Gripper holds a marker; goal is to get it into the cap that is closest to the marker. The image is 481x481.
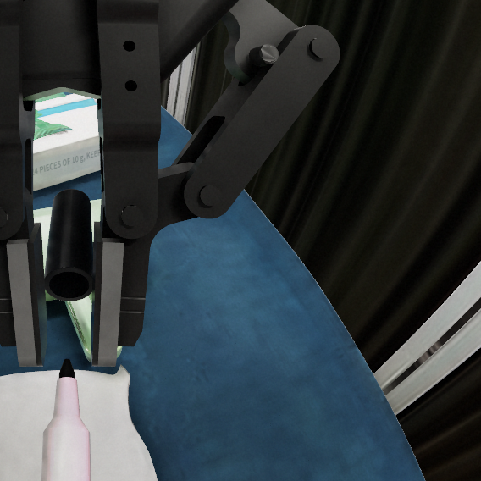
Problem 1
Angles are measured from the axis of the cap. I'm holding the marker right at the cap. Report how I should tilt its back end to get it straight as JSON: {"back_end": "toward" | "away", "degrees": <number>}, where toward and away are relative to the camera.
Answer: {"back_end": "toward", "degrees": 7}
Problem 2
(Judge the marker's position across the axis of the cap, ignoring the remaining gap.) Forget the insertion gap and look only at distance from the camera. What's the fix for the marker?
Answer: Move it away from the camera.
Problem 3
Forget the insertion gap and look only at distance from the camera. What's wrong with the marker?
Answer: Too close to the camera.
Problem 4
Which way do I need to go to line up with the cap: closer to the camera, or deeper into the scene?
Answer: Deeper into the scene.
